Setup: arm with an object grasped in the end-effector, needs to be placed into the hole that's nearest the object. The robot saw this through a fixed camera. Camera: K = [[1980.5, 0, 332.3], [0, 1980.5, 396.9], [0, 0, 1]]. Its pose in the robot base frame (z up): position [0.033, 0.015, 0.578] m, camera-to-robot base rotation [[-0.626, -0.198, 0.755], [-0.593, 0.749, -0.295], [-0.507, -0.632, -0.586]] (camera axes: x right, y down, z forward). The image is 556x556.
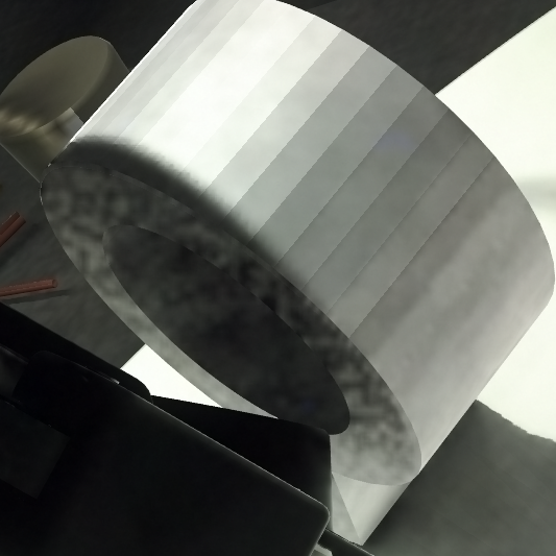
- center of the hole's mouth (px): [224, 332]
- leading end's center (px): [204, 408]
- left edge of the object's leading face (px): [76, 384]
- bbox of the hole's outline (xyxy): [102, 224, 349, 434]
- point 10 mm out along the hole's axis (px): [191, 373]
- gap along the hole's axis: 13.3 mm
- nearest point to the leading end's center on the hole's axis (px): [180, 386]
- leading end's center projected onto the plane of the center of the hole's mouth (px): [248, 354]
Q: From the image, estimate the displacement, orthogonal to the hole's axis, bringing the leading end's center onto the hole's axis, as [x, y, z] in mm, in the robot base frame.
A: [2.6, 0.0, 5.4]
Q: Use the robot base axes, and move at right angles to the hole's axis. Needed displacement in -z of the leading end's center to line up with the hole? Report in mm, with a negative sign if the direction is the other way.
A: -5.4
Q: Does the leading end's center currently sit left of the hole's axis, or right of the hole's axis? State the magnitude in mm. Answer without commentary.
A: right, 6.0 mm
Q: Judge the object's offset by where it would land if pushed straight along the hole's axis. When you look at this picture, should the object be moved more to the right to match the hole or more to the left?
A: left
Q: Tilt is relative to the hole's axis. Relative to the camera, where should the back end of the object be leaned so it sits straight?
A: Toward the camera
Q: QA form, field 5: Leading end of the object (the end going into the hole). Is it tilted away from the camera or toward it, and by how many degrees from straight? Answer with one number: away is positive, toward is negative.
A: -12°
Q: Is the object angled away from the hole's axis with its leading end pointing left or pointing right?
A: left
